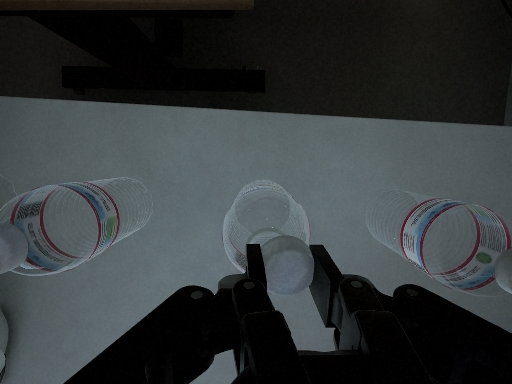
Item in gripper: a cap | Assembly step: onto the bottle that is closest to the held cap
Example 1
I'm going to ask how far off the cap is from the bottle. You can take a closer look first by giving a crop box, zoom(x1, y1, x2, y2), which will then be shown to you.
zoom(230, 190, 340, 300)
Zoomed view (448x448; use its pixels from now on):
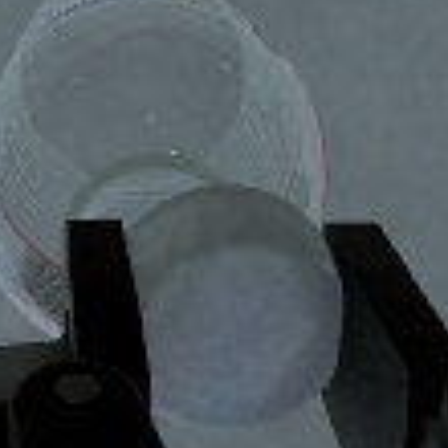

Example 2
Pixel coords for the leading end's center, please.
[220, 286]

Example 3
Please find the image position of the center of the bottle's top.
[158, 270]

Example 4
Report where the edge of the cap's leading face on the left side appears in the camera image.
[107, 309]

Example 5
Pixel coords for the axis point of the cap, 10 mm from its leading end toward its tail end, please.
[231, 329]

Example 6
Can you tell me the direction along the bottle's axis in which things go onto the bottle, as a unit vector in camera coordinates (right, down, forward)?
[0.00, -0.10, 1.00]

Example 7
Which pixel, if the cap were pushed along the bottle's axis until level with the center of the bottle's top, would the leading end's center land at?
[211, 253]

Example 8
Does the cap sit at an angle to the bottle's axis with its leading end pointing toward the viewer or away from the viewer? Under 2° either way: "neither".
Toward

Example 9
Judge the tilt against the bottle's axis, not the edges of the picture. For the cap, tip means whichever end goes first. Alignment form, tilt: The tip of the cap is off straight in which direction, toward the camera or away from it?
The tip is off straight by 12° toward the camera.

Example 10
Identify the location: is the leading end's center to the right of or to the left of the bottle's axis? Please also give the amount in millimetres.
Right, 7.4 mm

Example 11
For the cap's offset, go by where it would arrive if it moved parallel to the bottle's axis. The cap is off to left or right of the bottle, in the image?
Right
